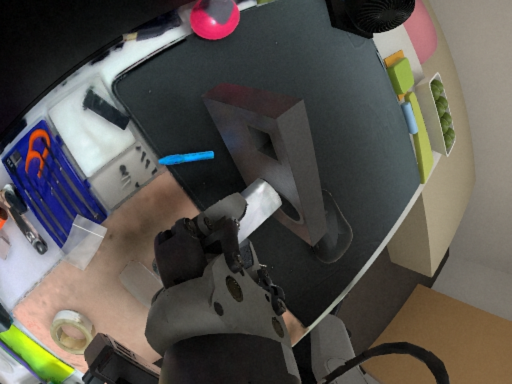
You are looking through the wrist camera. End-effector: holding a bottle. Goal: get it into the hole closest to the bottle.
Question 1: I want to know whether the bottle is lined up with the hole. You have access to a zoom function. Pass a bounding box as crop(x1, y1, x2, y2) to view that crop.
crop(220, 130, 340, 250)
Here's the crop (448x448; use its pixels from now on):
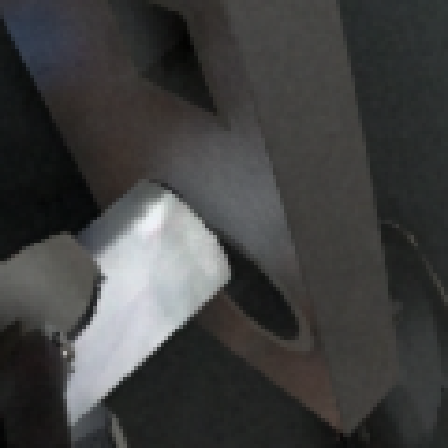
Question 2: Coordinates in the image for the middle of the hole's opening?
[248, 289]
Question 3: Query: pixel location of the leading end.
[189, 224]
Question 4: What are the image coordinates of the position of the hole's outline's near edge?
[267, 276]
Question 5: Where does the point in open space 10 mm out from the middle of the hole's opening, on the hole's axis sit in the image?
[218, 318]
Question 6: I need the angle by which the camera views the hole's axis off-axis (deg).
72
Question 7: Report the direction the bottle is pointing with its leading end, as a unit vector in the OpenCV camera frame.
[0.73, -0.64, 0.26]
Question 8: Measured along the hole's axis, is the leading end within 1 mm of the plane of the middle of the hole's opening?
Yes
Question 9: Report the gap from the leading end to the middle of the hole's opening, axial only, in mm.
0.3
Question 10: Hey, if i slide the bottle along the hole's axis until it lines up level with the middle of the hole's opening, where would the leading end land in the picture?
[190, 223]
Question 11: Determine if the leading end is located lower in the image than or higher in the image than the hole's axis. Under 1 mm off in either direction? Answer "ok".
Higher
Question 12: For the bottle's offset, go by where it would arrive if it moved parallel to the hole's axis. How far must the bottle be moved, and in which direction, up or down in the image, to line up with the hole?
20.2 mm down
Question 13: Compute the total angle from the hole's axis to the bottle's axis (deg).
0
